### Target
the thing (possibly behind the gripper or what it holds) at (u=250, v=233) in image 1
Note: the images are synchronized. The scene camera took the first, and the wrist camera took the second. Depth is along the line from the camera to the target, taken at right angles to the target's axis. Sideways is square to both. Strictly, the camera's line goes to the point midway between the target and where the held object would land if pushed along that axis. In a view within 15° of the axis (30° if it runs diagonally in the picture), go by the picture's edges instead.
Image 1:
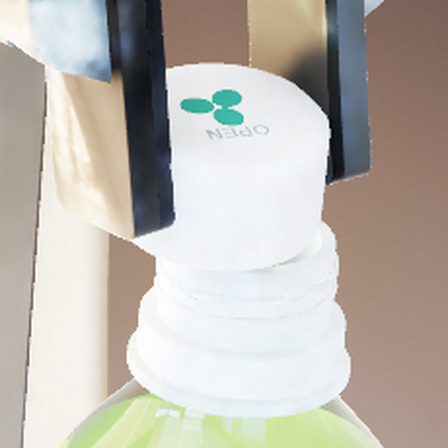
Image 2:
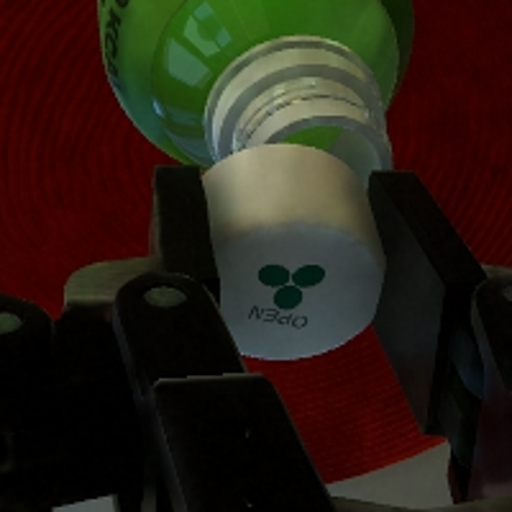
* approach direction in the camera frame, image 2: [-0.09, -0.43, 0.90]
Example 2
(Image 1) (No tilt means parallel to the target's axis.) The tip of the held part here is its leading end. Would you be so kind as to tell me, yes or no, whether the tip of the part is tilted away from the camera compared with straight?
Yes
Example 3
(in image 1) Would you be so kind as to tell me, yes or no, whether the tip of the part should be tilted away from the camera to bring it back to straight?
No
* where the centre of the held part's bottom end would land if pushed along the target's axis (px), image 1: [211, 251]
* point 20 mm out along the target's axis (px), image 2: [350, 255]
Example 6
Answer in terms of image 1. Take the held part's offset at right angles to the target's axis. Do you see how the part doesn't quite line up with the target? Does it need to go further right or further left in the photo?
It needs to go further right.
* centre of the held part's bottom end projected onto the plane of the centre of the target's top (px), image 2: [268, 195]
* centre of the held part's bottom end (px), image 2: [274, 214]
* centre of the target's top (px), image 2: [319, 180]
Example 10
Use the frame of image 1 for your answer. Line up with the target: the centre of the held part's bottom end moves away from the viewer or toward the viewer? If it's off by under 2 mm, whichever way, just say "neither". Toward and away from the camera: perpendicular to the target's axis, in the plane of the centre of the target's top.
away
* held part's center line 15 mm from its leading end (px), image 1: [224, 128]
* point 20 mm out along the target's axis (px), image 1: [261, 108]
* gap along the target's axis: 5.5 mm
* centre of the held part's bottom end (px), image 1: [214, 217]
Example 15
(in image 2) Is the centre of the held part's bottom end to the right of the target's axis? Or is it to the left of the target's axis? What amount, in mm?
left, 8.7 mm
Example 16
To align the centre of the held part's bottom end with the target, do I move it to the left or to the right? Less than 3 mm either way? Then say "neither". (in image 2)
right
